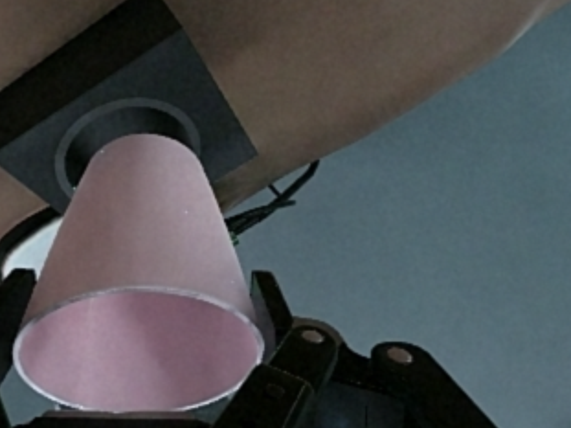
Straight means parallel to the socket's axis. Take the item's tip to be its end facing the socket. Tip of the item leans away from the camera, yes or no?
Yes
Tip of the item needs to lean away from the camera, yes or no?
No
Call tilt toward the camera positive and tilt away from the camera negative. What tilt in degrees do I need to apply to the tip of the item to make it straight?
+3°
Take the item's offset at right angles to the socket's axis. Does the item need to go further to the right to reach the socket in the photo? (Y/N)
N
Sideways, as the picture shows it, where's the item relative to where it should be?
Too far right
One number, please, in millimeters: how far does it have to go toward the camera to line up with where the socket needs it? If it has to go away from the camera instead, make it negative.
-3.0 mm
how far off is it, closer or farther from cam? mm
closer, 3.0 mm
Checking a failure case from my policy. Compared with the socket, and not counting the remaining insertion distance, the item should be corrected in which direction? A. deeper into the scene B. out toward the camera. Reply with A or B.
A
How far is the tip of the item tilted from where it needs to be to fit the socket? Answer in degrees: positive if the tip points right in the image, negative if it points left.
+13°
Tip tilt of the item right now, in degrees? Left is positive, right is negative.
-13°
